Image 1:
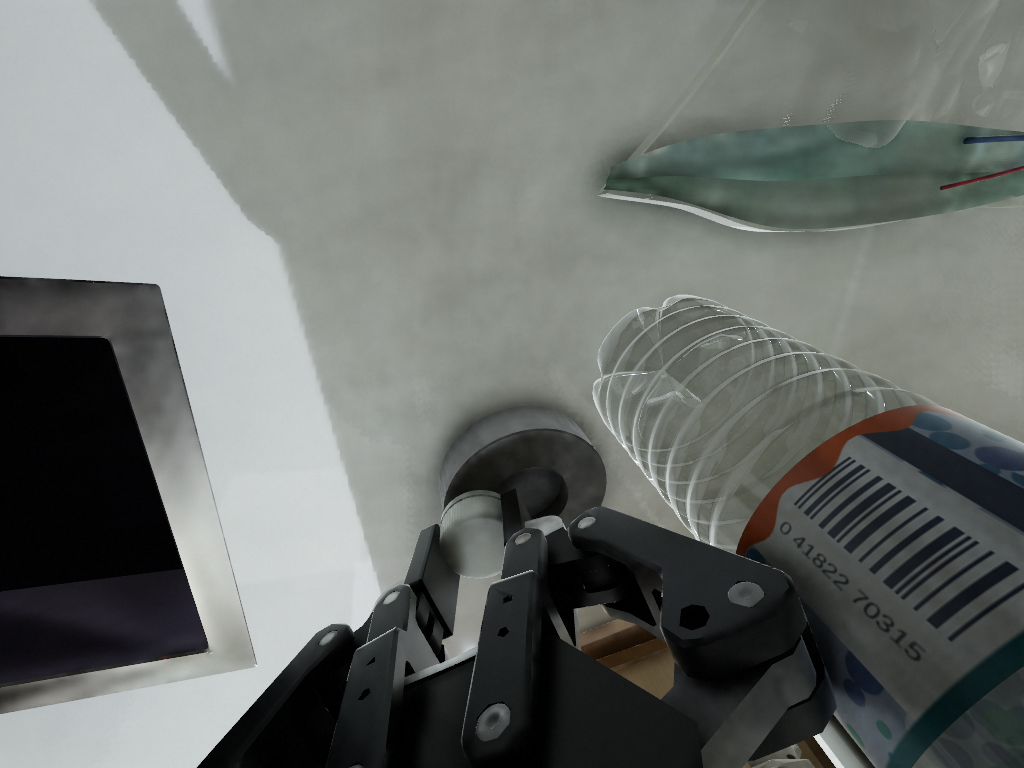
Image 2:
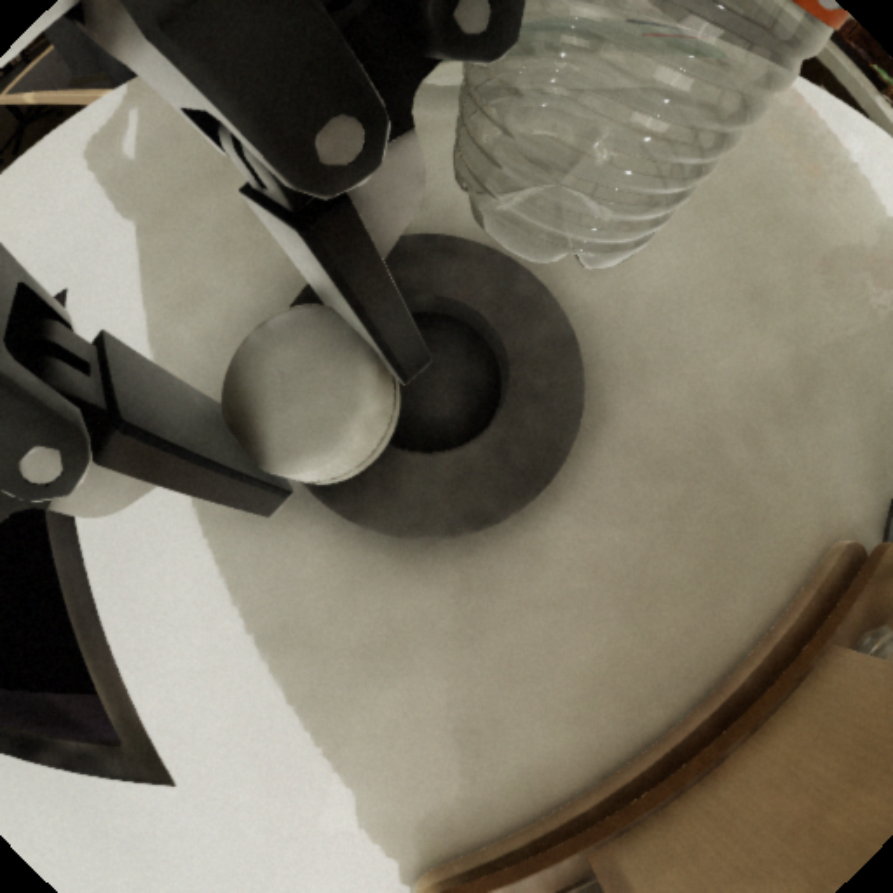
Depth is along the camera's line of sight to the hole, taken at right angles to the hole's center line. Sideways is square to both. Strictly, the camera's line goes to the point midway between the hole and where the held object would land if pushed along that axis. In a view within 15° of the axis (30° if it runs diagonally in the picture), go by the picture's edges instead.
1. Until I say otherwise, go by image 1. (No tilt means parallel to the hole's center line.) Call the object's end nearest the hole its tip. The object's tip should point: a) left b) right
a
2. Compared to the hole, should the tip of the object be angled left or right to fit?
Left.
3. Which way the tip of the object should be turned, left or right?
It should be turned to the left.
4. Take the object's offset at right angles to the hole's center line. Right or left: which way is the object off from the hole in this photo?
It's off to the left.
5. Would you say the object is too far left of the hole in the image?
Yes
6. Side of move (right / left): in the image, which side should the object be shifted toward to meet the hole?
Right
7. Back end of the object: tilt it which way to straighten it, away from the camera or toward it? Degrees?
Away from the camera, 8.6°
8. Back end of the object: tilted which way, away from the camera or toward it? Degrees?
Toward the camera, 8.6°
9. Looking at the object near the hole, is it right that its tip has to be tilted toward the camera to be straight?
Yes
